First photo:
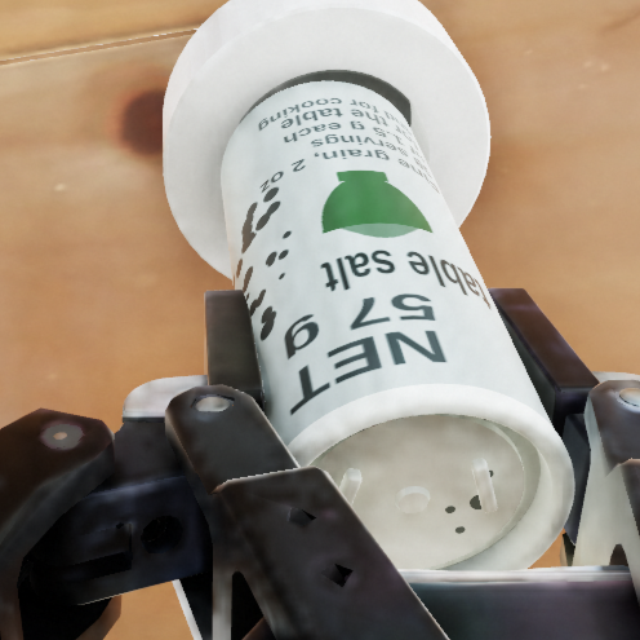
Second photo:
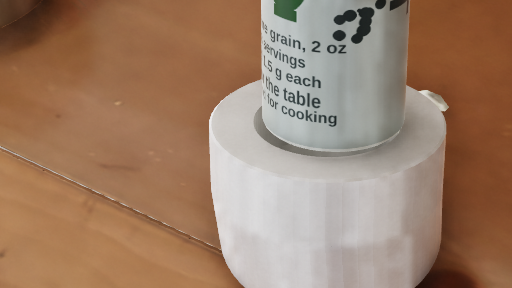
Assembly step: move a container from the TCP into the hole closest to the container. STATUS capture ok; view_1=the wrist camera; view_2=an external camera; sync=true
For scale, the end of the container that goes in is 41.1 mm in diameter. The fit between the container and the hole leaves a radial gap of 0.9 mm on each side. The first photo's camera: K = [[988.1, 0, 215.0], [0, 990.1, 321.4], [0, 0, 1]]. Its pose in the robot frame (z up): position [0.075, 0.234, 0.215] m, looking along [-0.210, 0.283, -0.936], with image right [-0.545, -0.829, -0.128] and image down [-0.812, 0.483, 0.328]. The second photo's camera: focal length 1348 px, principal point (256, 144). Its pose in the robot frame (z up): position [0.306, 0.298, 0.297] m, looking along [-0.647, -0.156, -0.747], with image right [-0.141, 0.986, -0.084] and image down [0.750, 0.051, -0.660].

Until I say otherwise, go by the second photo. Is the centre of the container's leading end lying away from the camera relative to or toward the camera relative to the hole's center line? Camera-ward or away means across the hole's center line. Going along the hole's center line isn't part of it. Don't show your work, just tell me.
toward

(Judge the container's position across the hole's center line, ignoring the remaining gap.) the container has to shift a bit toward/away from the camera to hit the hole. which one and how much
away, 1 mm

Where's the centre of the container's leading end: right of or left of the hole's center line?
right

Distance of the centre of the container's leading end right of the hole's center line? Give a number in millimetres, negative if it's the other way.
2

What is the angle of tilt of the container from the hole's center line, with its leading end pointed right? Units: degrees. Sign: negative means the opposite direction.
0
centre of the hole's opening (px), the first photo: (327, 167)
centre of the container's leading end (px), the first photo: (318, 171)
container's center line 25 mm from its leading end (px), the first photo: (335, 234)
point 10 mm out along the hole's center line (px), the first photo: (334, 190)
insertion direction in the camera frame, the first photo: [-0.05, -0.59, 0.80]
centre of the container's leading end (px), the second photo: (333, 119)
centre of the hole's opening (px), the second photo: (327, 120)
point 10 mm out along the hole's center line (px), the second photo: (327, 89)
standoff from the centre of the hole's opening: 1 mm
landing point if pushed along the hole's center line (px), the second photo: (333, 122)
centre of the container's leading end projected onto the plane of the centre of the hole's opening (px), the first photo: (317, 169)
